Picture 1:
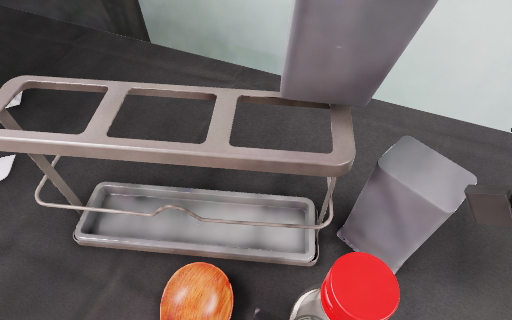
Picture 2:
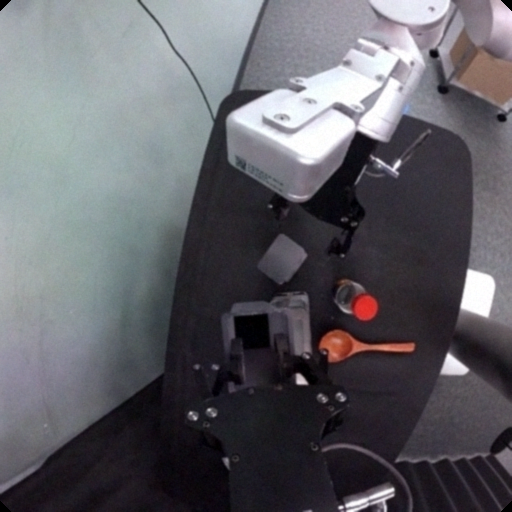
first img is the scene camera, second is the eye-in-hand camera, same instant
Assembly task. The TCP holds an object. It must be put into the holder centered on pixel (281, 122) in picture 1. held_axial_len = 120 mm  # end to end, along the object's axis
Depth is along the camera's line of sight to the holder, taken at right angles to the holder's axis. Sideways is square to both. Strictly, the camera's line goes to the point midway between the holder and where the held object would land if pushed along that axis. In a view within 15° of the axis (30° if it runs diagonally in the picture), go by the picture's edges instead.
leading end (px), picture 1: (324, 76)
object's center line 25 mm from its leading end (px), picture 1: (334, 51)
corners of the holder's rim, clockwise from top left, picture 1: (237, 94), (330, 100), (333, 154), (227, 146)
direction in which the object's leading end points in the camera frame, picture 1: [-0.03, 0.37, 0.93]
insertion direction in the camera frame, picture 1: [0.00, 0.61, 0.79]
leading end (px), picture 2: (251, 325)
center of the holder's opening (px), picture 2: (285, 343)
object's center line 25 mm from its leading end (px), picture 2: (252, 329)
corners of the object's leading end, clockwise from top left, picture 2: (231, 303), (267, 300), (271, 347), (235, 350)
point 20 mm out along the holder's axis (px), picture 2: (283, 349)
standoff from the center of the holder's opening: 7.7 mm
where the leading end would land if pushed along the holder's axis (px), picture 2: (252, 324)
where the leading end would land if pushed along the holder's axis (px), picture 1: (322, 85)
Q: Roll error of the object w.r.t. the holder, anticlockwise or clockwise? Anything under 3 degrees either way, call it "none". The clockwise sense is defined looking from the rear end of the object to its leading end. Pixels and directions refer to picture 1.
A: none
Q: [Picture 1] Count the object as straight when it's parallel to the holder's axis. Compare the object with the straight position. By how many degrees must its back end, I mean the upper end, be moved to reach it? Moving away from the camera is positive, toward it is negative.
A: +15°
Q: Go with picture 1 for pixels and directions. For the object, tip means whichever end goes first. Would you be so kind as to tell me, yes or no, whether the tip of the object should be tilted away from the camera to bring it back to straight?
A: No
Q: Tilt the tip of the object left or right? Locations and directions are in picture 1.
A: Right
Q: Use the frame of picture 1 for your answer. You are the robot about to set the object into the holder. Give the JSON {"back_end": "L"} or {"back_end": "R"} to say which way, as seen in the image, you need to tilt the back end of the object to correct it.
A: {"back_end": "L"}
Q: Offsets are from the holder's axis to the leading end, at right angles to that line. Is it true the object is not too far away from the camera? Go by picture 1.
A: No
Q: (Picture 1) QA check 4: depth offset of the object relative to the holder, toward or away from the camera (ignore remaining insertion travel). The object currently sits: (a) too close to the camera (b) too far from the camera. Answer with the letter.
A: b
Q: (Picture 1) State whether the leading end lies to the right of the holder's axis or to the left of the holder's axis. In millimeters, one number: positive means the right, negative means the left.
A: 22.7
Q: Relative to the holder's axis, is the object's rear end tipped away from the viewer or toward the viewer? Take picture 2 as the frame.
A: toward
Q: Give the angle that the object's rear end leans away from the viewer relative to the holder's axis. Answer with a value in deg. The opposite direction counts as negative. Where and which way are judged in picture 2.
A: -11
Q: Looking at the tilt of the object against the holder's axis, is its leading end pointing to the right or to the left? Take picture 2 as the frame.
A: left
